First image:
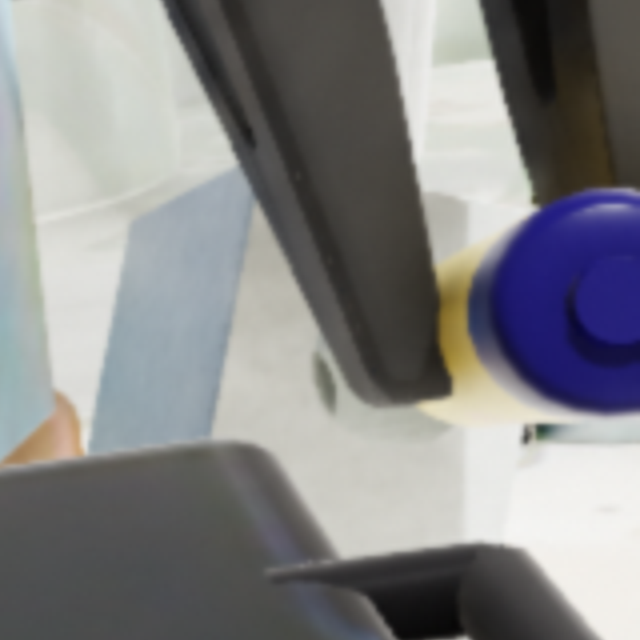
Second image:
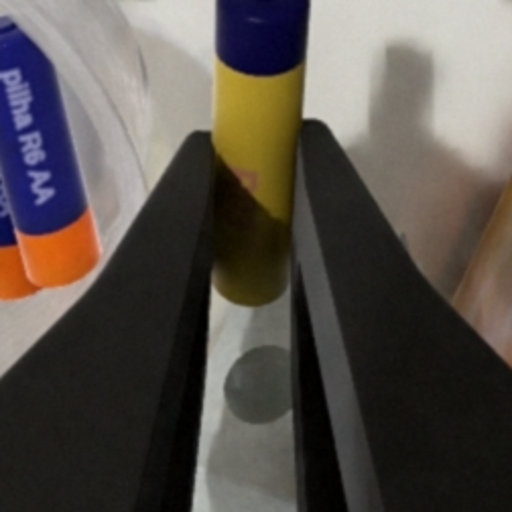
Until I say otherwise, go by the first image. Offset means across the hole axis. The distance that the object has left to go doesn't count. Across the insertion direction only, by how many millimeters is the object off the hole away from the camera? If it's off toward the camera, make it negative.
-3 mm
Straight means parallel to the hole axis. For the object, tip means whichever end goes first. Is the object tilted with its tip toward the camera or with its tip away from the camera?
It's tilted 15.3° with its tip away from the camera.
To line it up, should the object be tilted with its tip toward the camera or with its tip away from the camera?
Tilt it 15.3° with its tip toward the camera.
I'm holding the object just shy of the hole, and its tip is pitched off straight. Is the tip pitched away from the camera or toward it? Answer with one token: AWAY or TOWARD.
AWAY
